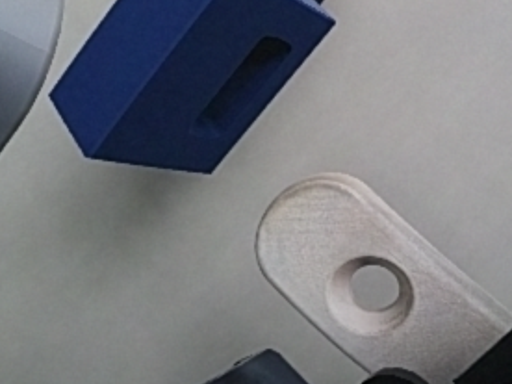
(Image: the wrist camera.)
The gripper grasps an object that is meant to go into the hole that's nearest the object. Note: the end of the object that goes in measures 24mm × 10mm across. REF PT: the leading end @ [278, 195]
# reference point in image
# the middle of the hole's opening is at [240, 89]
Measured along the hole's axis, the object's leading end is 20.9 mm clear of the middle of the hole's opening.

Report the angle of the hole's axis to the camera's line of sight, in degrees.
59.3
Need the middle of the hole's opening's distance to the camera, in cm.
13.1 cm
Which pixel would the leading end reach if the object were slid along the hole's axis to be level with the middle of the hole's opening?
[211, 116]
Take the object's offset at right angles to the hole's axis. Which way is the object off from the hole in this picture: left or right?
left
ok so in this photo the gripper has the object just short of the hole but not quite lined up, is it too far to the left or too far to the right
too far to the left
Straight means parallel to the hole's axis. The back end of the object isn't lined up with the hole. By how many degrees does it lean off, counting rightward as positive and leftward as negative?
+3.4°
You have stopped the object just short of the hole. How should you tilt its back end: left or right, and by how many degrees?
Left, 3.4°
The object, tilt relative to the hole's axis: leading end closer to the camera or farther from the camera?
Closer
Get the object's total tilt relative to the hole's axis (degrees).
18.0
